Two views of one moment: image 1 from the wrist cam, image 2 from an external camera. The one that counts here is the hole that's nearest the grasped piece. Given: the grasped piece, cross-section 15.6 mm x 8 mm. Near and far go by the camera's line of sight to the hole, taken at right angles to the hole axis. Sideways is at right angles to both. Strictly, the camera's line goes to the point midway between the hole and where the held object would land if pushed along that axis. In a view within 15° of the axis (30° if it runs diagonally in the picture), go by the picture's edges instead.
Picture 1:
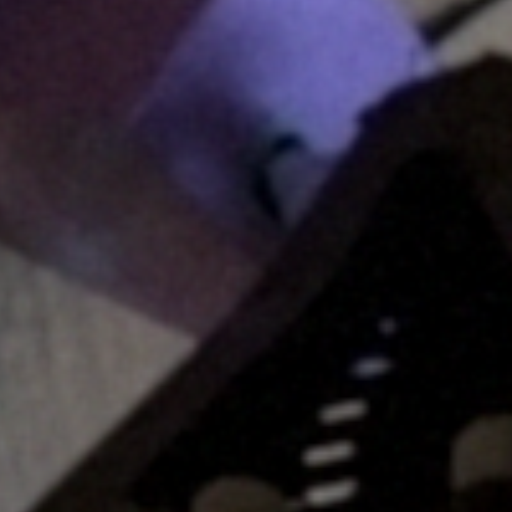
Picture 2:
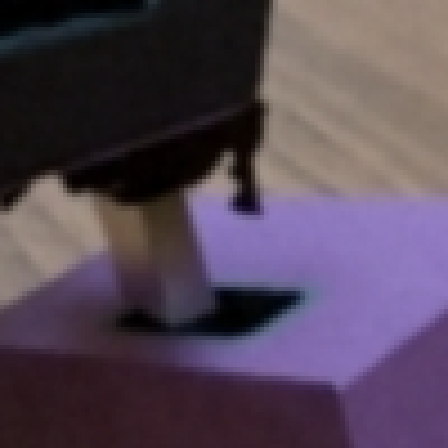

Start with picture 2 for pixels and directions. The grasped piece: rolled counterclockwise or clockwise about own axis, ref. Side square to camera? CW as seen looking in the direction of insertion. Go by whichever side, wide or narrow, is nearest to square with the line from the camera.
counterclockwise

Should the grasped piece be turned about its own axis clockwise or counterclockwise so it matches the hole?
counterclockwise

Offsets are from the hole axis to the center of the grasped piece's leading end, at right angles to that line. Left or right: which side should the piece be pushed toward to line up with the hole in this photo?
right

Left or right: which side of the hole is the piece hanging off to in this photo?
left
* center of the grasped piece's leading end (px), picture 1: (296, 202)
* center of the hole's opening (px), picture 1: (307, 202)
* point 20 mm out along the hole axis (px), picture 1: (444, 221)
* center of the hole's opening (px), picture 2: (208, 309)
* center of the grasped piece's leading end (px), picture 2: (169, 302)
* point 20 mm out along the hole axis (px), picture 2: (146, 95)
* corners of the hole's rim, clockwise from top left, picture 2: (105, 326), (176, 283), (315, 292), (244, 340)
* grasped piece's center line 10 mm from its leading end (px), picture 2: (138, 197)
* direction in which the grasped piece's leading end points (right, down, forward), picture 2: [0.25, 0.91, 0.34]
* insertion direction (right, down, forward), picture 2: [0.25, 0.91, 0.35]
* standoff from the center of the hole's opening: 1 mm
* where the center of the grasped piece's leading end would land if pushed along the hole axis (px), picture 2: (173, 317)
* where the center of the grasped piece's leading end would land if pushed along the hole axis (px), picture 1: (287, 201)

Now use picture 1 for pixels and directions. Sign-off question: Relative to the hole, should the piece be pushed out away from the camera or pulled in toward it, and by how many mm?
Out away from the camera, 3 mm

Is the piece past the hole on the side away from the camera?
No
